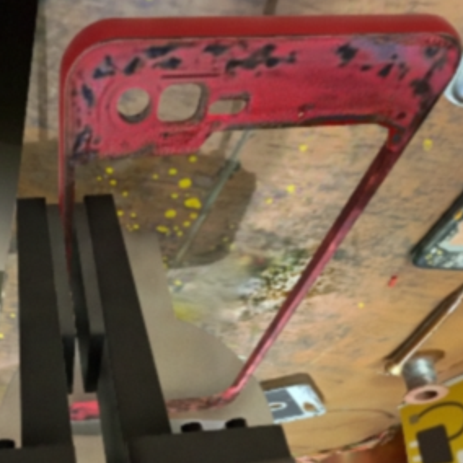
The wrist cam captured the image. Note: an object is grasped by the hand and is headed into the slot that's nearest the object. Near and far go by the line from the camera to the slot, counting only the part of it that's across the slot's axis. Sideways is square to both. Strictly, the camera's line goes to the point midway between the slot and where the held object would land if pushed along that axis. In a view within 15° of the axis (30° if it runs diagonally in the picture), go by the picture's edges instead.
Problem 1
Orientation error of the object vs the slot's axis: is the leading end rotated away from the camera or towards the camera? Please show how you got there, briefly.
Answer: Leading end at (144, 409)
50 mm back along its center line: (166, 348)
If it were straight, that would be at (165, 353)
The difference has a component of 5.0 px away from the camera
At about 2.48 px/mm, that's 5.0 / 2.48 = 2.0 mm
Its rear end leans asin(2.0 / 50) = 2° that way, so its leading end points towards the camera
Answer: towards
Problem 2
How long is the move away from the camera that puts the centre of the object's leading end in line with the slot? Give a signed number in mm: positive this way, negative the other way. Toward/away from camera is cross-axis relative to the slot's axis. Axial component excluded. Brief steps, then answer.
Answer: Leading end at (144, 409), slot at (138, 427)
Gap along the axis ≈ 1.7 mm
Pushed straight in, it lands at (144, 411)
Its miss has a component of 17.5 px away from the camera
Scale that way ≈ 2.13 px/mm
Offset = 17.5 / 2.13 = 8.2 mm
Answer: -8.2
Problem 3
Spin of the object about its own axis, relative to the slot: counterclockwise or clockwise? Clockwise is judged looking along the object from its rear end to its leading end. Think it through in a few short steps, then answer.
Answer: Across its leading end, its midline runs from (68, 416) to (219, 403)
Matched to the slot, that would run from (68, 406) to (221, 412)
So it's rolled about 8° counterclockwise
Answer: counterclockwise
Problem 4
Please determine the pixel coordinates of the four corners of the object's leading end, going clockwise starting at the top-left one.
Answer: (67, 409), (218, 397), (221, 409), (69, 422)
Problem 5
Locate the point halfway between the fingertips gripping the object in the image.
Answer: (64, 242)
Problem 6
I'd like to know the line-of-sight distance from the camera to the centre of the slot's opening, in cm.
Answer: 22.8 cm
